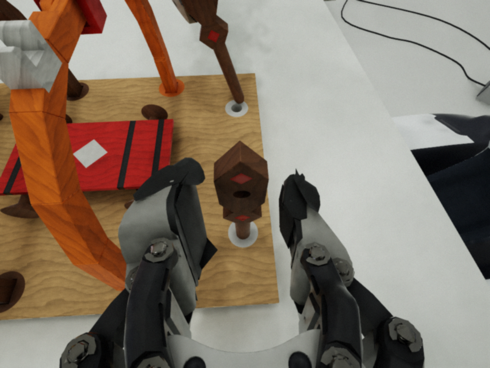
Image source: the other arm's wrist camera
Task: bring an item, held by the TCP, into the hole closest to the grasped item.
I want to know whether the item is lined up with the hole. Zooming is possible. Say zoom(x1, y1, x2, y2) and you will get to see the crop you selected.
zoom(190, 50, 290, 150)
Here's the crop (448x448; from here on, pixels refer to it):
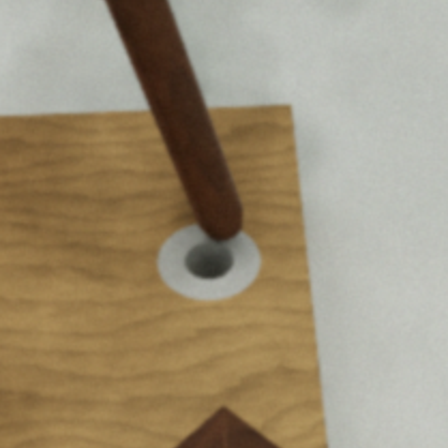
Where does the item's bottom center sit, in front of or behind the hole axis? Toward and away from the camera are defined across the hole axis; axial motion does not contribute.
behind
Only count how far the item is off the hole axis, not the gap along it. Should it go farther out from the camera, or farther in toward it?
Farther in toward the camera, 6.7 mm.
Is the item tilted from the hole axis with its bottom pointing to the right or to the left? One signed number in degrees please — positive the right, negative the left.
15
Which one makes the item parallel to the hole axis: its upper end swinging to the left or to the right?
right
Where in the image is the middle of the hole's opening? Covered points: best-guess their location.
(209,260)
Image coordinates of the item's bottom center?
(225,227)
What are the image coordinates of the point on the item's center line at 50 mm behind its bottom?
(152,40)
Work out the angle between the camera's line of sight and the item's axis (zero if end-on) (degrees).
48 deg
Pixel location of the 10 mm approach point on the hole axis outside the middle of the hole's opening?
(207,228)
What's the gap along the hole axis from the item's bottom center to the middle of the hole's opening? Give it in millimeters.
3.4 mm
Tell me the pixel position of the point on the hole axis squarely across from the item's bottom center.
(208,249)
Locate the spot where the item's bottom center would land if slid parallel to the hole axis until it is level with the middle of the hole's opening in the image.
(225,238)
